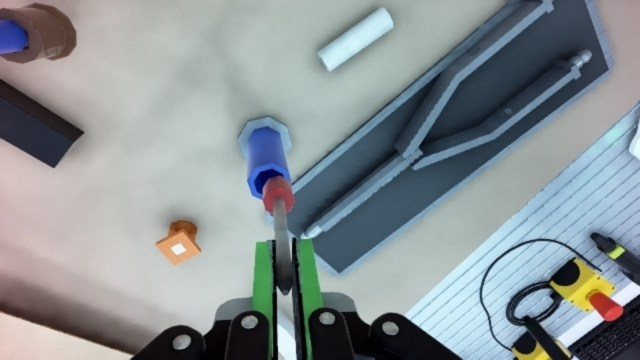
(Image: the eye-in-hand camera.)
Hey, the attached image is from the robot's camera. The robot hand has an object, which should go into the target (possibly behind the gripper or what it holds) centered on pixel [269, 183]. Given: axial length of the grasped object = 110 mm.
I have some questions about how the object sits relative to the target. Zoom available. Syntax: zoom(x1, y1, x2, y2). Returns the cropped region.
zoom(230, 130, 370, 270)
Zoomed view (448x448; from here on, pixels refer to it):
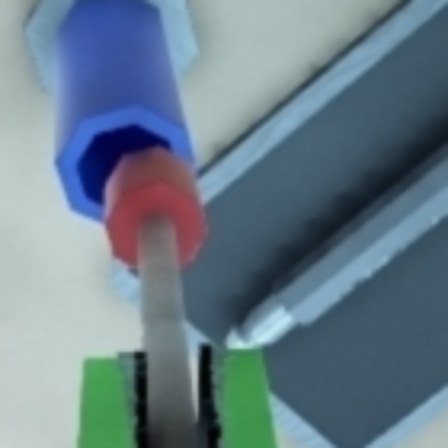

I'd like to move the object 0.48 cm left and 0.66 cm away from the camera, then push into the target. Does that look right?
Not yet. Tilt the object's back end 8° away from the camera, pivoting on its leading end. Then make that move, and push it straight in.
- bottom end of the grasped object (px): (153, 190)
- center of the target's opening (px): (127, 170)
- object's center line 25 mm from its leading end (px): (156, 237)
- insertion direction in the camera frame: [-0.17, -0.46, 0.87]
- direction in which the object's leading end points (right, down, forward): [-0.13, -0.33, 0.93]
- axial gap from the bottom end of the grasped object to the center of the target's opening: 2.26 cm
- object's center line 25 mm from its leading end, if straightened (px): (162, 254)
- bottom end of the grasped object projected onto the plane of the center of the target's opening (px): (145, 141)
